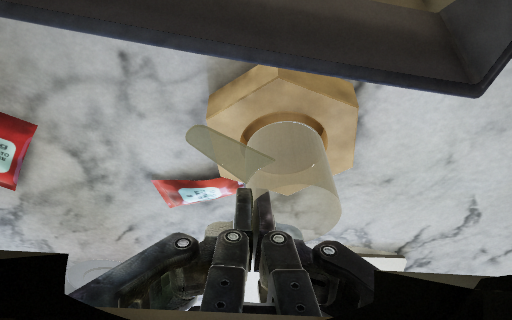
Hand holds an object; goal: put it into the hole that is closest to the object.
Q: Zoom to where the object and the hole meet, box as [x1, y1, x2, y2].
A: [160, 90, 360, 290]
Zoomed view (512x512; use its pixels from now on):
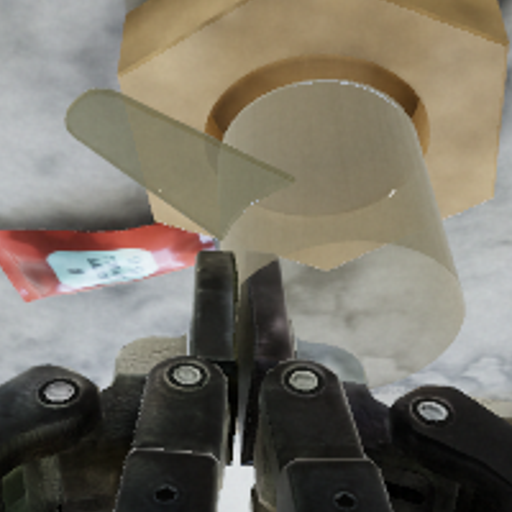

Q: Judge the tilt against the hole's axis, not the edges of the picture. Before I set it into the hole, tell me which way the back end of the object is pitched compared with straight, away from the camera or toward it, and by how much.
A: Toward the camera by 2°

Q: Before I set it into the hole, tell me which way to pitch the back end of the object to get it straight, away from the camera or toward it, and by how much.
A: Away from the camera by 2°

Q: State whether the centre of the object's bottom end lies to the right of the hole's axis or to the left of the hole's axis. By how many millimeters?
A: 0.0 mm

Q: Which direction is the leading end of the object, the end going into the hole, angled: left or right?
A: left

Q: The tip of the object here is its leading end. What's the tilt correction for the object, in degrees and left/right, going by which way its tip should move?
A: 3° right

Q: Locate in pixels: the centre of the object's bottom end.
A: (317, 152)

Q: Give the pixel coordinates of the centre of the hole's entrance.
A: (316, 141)

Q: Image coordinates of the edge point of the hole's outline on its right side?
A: (430, 134)

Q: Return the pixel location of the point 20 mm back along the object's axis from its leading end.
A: (327, 217)

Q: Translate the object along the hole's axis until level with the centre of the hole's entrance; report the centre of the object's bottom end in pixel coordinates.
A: (316, 141)

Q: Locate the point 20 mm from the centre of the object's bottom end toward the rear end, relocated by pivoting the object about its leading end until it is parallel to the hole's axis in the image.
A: (321, 220)

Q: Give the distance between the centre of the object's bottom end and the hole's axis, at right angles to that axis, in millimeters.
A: 0.0
